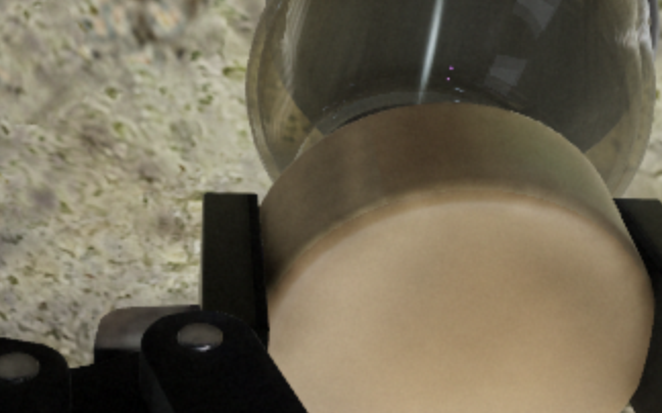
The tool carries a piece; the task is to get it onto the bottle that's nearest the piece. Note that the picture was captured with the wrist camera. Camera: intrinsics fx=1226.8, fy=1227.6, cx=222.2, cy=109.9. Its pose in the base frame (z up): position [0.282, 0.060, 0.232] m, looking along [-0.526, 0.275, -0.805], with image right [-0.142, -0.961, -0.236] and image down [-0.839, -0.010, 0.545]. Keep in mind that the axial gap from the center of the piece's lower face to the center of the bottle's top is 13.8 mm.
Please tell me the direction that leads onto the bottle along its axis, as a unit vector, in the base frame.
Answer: [0.00, 0.00, -1.00]

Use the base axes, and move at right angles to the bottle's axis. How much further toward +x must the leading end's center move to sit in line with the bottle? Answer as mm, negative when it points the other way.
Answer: -3.0

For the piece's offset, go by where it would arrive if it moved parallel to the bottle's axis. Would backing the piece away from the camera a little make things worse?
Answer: No

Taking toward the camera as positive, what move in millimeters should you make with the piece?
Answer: -3.3 mm

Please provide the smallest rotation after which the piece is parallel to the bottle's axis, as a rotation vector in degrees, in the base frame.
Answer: [-14, -1, 0]

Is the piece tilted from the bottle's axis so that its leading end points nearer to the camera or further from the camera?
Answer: Further

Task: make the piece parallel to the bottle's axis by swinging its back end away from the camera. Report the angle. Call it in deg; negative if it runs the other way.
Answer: 4

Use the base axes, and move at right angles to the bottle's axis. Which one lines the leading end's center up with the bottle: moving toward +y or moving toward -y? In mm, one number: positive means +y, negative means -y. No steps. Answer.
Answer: 2.1

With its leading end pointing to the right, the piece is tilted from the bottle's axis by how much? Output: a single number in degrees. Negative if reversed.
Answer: -14
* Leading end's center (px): (427, 252)
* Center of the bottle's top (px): (423, 208)
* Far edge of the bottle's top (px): (407, 310)
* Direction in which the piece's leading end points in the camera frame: [-0.01, -0.51, 0.86]
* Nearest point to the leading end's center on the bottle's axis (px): (413, 268)
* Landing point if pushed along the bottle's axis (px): (437, 192)
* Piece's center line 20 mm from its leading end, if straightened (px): (411, 355)
